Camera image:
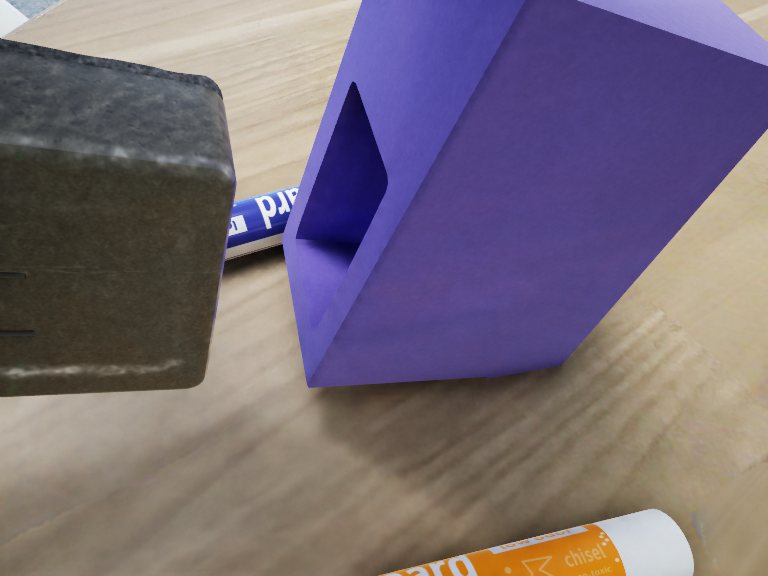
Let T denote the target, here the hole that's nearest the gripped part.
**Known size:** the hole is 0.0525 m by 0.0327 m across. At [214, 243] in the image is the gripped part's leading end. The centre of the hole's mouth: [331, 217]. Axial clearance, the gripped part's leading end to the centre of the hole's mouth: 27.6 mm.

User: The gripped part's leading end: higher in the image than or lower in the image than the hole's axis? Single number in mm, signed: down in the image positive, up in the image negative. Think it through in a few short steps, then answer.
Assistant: Leading end at [214, 243], hole at [331, 217]
Gap along the axis ≈ 27.6 mm
Pushed straight in, it lands at [353, 251]
Its miss has a component of 32.2 px down in the image
Scale that way ≈ 4.6 px/mm
Offset = 32.2 / 4.6 = 7.0 mm
Answer: +7.0

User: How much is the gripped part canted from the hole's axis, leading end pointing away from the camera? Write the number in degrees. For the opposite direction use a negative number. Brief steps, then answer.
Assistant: If it were straight, the gripped part would be seen about 82° from end-on
It's seen about 84° from end-on
Its back end leans 84 - 82 = 2° away from the camera, so its leading end points towards the camera
Answer: -2

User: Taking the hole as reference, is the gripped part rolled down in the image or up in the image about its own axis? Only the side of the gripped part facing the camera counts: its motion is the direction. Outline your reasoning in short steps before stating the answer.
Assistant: Across its leading end, its midline runs from [202, 331] to [231, 122]
Matched to the hole, that would run from [201, 316] to [233, 138]
So it's rolled about 10° up in the image
Answer: Up

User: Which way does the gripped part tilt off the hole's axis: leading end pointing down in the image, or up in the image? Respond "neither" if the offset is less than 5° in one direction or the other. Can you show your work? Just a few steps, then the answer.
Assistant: Leading end at [214, 243]
30 mm back along its center line: [20, 231]
If it were straight, that would be at [19, 232]
The difference has a component of 1.3 px up in the image
At about 6.27 px/mm, that's 1.3 / 6.27 = 0.2 mm
Its back end leans asin(0.2 / 30) = 0° that way
Answer: neither

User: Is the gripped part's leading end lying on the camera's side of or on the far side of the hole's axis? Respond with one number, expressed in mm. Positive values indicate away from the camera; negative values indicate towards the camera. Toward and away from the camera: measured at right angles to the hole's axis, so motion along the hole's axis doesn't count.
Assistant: -14.9
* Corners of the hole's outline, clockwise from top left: [353, 75], [390, 185], [313, 337], [294, 237]
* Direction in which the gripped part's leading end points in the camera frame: [0.91, 0.03, 0.41]
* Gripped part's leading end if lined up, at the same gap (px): [206, 206]
